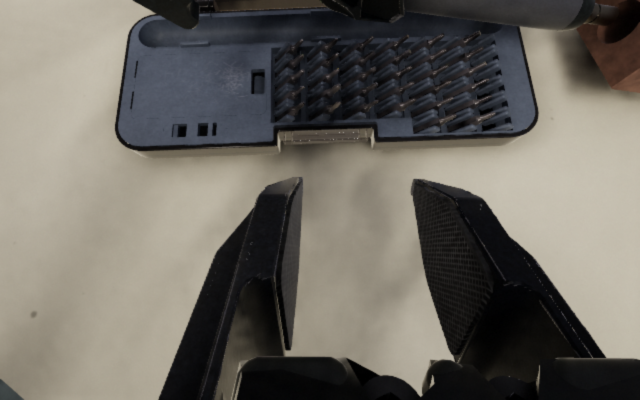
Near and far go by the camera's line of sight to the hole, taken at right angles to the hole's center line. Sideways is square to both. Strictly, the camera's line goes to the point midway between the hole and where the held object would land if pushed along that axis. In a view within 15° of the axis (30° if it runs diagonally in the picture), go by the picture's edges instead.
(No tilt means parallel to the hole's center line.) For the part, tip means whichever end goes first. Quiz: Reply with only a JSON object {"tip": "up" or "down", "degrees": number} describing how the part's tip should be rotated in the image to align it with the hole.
{"tip": "down", "degrees": 2.0}
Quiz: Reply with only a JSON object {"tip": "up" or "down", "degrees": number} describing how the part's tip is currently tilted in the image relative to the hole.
{"tip": "up", "degrees": 2.0}
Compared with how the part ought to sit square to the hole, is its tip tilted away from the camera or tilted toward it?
Toward it
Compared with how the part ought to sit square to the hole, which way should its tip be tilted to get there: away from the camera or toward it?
Away from the camera
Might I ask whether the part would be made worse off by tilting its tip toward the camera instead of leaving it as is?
Yes
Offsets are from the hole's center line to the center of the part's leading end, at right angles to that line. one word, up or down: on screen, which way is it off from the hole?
up
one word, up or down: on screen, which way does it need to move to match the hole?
down
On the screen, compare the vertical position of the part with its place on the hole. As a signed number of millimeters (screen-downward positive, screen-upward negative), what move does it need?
+1.5 mm
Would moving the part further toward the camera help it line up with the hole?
Yes
